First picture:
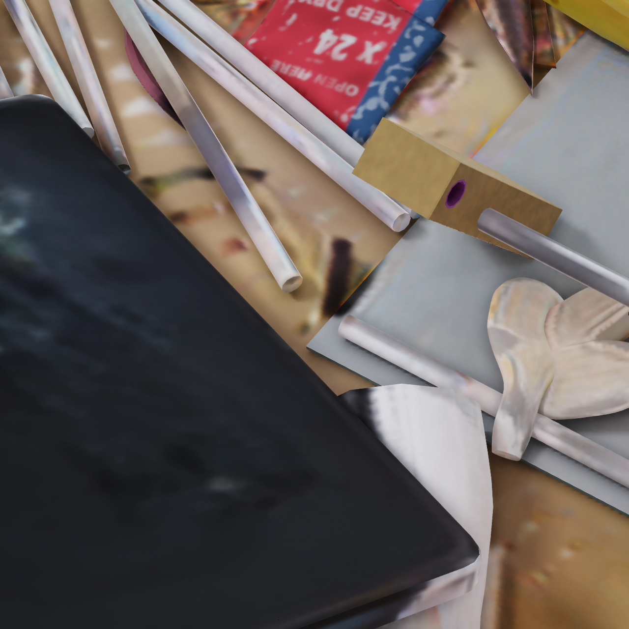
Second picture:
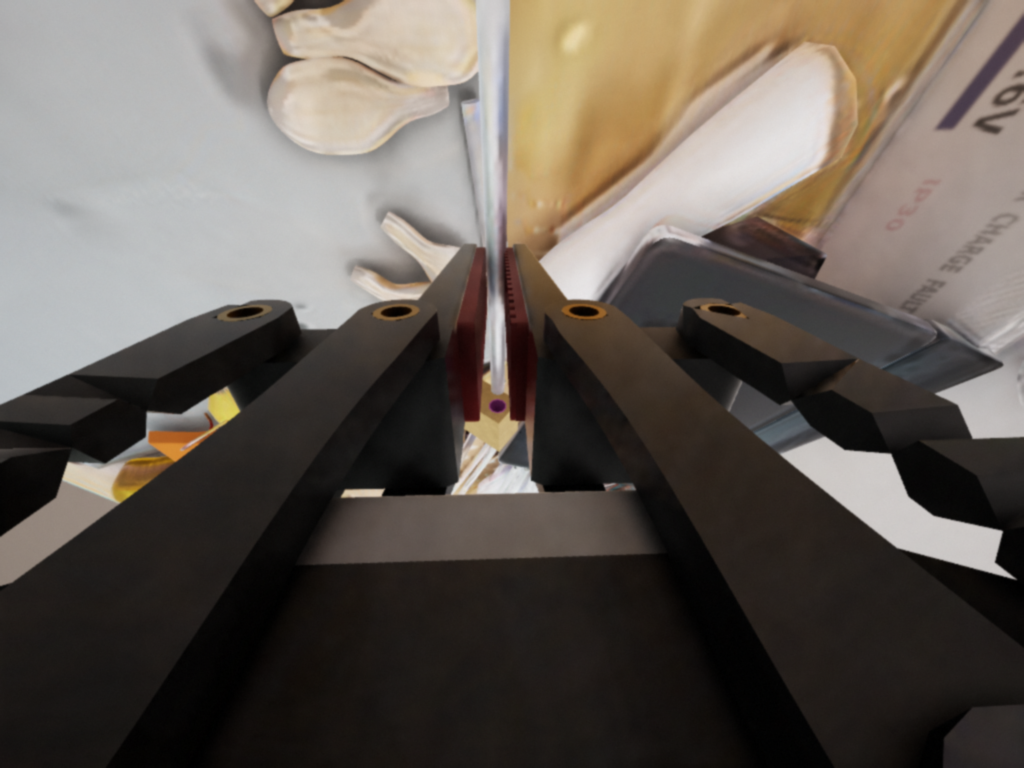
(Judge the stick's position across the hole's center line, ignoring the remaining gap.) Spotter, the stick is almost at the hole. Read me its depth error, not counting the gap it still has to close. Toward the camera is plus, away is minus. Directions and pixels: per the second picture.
-2.3 mm

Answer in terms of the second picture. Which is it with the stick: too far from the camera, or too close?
Too far from the camera, 2.3 mm.

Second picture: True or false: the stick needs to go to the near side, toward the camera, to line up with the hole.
True

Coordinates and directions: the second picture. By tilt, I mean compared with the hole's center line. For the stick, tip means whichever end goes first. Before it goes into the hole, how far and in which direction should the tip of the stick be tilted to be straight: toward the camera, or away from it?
4° toward the camera

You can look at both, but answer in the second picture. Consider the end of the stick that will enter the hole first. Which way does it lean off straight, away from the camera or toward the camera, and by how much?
Away from the camera, 4°
